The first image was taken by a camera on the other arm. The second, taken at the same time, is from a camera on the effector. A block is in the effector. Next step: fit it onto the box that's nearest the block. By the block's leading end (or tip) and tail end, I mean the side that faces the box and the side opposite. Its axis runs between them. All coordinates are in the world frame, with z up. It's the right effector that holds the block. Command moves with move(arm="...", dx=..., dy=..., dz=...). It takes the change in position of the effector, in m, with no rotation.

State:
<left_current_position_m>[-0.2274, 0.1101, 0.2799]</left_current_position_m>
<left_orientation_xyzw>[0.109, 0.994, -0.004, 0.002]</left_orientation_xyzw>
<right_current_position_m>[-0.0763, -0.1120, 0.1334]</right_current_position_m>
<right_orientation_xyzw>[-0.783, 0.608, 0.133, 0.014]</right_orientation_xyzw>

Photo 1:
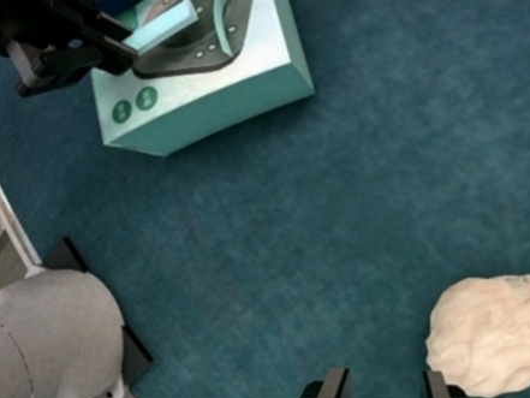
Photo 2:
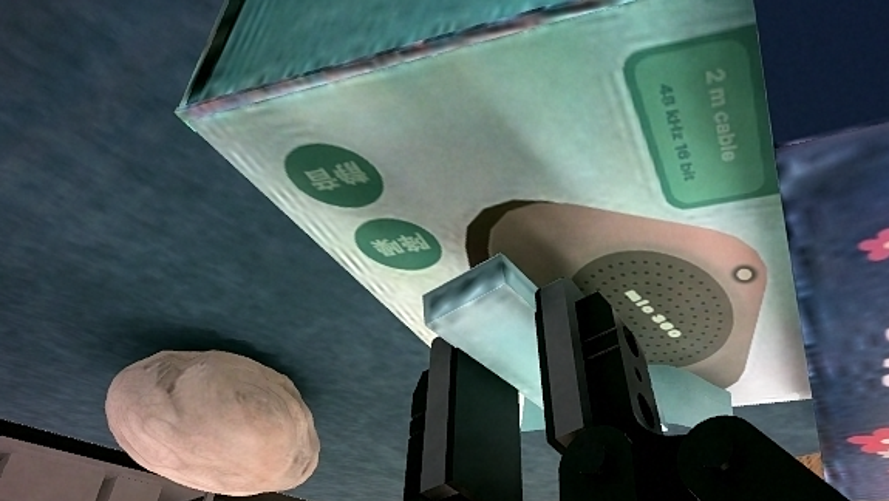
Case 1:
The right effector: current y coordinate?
-0.1120

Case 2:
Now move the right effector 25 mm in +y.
move(arm="right", dx=0.0000, dy=0.0250, dz=0.0000)
